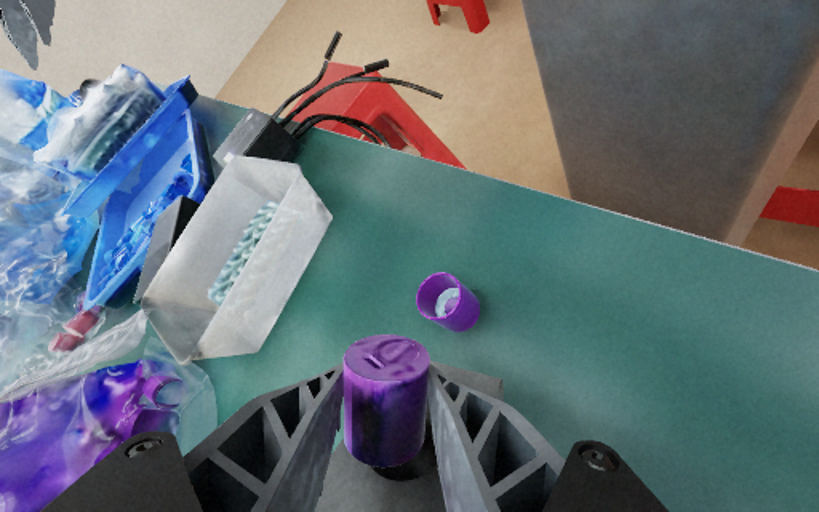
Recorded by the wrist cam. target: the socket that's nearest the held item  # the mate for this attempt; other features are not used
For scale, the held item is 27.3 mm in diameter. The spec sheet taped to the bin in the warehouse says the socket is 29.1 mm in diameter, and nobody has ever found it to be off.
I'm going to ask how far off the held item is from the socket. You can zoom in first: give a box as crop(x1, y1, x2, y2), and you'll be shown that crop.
crop(250, 262, 500, 512)
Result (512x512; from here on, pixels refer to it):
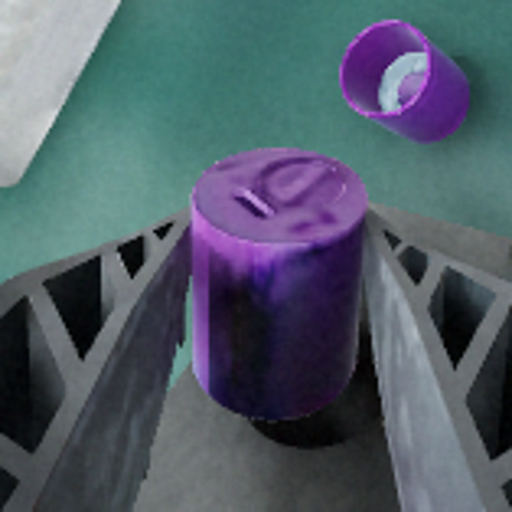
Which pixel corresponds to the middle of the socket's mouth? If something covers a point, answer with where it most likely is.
[317, 359]
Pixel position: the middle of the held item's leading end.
[275, 350]
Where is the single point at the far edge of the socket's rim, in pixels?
[300, 291]
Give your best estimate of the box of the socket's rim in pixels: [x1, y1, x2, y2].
[233, 287, 403, 448]
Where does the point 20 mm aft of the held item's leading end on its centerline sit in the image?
[278, 246]
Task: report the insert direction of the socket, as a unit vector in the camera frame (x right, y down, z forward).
[0.14, 0.90, 0.41]
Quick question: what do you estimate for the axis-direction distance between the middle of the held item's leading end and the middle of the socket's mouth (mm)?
4
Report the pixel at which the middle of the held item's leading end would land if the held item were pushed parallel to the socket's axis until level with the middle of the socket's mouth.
[279, 365]
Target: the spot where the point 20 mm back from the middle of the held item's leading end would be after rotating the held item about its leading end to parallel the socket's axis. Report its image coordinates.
[253, 262]
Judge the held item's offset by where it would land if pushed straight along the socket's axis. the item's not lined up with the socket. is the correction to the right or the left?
to the right
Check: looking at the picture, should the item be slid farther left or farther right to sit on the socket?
Farther right
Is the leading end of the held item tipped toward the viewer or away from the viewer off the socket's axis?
Toward
